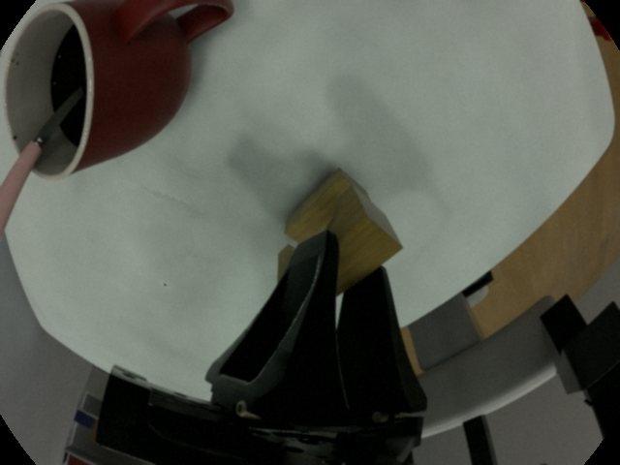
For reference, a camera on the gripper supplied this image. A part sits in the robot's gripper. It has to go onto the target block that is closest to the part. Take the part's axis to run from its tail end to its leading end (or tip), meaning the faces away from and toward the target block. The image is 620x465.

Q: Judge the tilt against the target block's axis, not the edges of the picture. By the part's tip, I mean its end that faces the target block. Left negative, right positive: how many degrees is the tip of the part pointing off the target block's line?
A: -3.5°
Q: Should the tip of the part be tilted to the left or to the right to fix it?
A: The tip should be tilted to the right.
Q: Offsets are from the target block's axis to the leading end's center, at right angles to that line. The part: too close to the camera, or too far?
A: Too close
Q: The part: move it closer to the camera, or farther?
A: Farther
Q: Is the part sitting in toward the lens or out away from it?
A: in
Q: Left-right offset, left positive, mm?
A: -1.4 mm
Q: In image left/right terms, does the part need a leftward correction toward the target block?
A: Yes
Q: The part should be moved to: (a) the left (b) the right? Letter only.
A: a
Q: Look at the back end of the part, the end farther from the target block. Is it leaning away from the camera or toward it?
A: Away
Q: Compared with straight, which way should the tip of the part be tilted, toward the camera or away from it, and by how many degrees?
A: Away from the camera, 2.6°
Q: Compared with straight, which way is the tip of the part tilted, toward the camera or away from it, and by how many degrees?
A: Toward the camera, 2.6°
